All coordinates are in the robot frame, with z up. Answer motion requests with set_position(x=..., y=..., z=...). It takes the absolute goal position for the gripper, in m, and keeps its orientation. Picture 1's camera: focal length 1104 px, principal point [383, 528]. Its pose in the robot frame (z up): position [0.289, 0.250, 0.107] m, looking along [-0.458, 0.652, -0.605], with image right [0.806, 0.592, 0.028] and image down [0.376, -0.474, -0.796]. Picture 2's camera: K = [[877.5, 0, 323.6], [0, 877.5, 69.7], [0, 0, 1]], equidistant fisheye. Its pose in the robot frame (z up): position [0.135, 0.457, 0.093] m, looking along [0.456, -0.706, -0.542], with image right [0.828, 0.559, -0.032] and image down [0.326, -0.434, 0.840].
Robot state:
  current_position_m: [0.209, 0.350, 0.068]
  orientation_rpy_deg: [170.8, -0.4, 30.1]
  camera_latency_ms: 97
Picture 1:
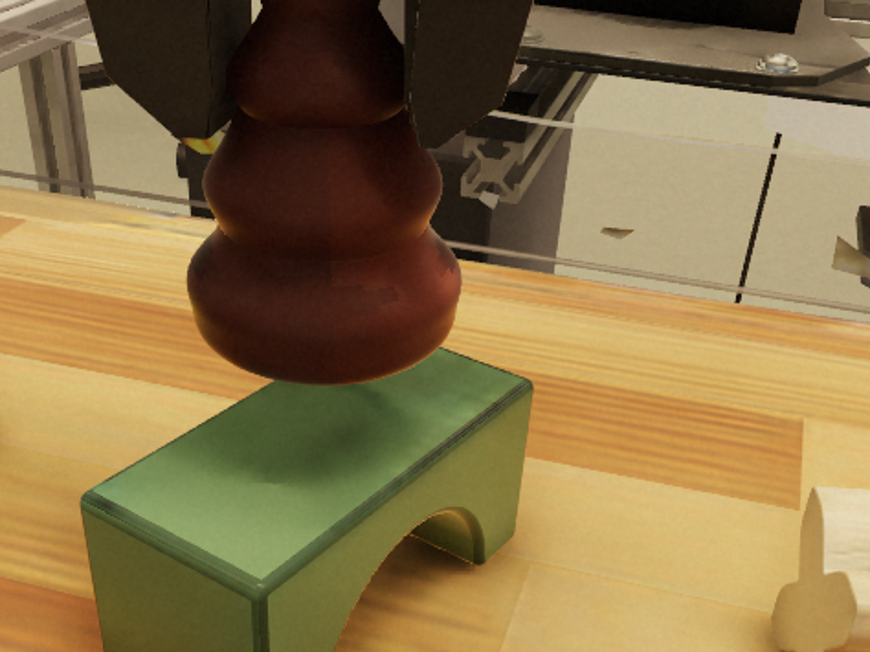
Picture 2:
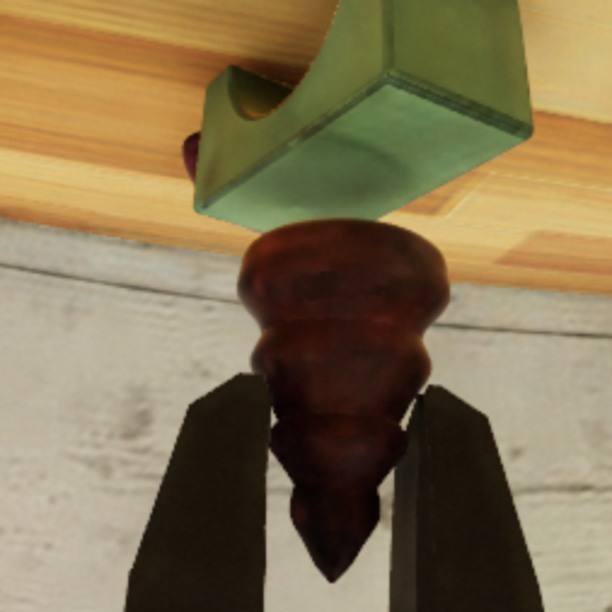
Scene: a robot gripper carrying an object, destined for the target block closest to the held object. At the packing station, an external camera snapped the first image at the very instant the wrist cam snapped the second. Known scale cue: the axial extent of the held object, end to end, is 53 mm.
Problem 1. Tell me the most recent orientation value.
[170.8, -0.4, 30.1]
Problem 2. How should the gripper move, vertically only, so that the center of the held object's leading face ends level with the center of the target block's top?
set_position(x=0.209, y=0.350, z=0.055)
